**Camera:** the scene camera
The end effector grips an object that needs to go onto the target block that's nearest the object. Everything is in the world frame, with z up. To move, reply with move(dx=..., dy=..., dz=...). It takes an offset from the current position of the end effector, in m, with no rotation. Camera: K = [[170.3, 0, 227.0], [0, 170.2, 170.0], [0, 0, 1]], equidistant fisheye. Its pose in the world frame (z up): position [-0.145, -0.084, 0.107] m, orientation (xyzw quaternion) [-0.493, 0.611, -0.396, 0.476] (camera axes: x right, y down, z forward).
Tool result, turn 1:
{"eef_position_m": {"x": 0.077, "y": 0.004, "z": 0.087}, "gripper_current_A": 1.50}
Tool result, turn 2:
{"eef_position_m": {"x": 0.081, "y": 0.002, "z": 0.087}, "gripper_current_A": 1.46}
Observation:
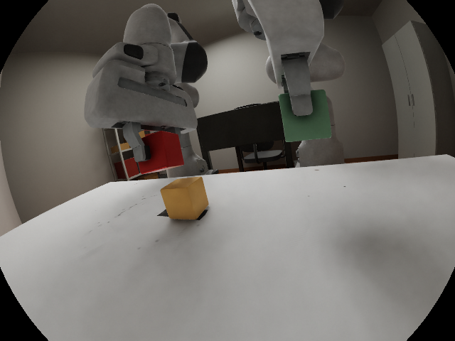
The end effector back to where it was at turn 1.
move(dx=-0.004, dy=0.002, dz=0.000)
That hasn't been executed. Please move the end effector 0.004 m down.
move(dx=0.000, dy=0.000, dz=-0.004)
